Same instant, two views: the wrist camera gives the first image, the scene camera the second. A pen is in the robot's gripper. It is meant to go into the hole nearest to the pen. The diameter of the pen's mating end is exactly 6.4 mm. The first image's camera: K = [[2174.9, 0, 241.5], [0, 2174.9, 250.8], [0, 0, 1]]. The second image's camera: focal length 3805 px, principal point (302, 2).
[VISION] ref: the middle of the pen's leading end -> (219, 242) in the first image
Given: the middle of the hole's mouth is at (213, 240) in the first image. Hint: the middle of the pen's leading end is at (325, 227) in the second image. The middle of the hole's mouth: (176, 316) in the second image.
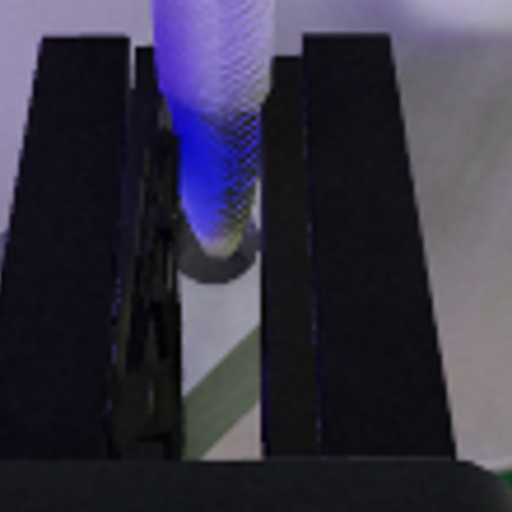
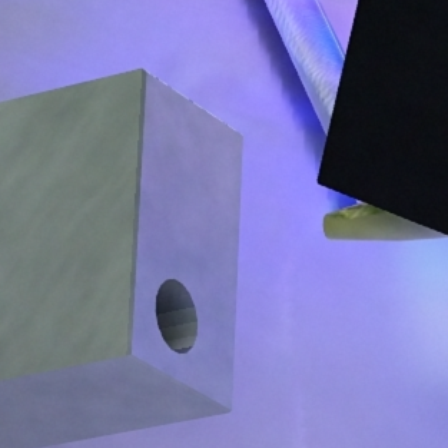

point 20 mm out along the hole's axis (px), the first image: (215, 177)
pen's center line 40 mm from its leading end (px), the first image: (215, 43)
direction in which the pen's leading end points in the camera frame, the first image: [0.00, 0.34, 0.94]
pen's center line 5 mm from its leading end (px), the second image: (363, 222)
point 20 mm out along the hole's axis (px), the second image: (319, 287)
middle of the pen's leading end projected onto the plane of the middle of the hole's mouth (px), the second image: (153, 263)
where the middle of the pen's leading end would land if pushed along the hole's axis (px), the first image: (217, 312)
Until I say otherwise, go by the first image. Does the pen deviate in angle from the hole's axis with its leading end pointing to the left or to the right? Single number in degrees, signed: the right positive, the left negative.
+1
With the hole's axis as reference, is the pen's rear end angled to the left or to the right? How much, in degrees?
left, 1°
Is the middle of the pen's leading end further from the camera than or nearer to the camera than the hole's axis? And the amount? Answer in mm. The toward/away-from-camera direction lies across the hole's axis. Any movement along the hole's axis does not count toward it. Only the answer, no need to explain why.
nearer, 7.2 mm
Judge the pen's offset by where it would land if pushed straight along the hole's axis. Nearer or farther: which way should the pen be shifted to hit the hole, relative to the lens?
Farther
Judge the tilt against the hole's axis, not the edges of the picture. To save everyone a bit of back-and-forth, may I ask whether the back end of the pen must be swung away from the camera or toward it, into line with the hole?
Toward
